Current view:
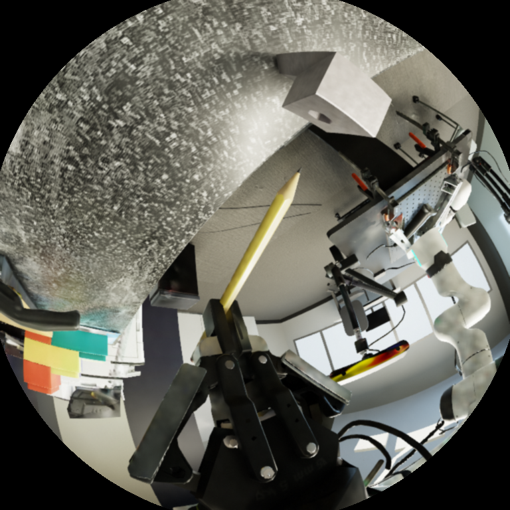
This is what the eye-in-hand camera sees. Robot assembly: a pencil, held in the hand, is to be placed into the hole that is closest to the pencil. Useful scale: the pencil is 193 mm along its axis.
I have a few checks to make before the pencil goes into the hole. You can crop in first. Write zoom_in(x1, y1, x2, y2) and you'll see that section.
zoom_in(200, 80, 390, 270)
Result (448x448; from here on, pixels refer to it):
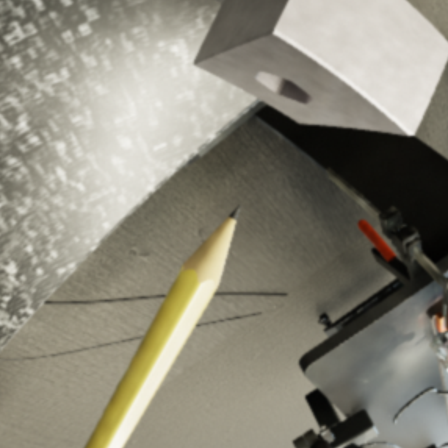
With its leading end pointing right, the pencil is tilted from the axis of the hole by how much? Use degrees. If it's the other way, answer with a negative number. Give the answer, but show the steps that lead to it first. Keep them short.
Leading end at (240, 204)
50 mm back along its center line: (121, 413)
If it were straight, that would be at (135, 417)
The difference has a component of 13.6 px left
At about 4.54 px/mm, that's 13.6 / 4.54 = 3.0 mm
Its rear end leans asin(3.0 / 50) = 3° that way, so its leading end points right
=> 3
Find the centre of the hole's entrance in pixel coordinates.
(283, 87)
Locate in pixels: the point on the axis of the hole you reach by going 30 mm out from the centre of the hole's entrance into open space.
(216, 226)
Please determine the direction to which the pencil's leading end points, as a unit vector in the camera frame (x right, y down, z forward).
[0.43, -0.76, -0.48]
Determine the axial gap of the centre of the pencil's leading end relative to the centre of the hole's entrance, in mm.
24.4
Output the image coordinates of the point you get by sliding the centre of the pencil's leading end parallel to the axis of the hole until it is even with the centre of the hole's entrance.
(294, 93)
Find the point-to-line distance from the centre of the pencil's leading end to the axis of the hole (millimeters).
2.1
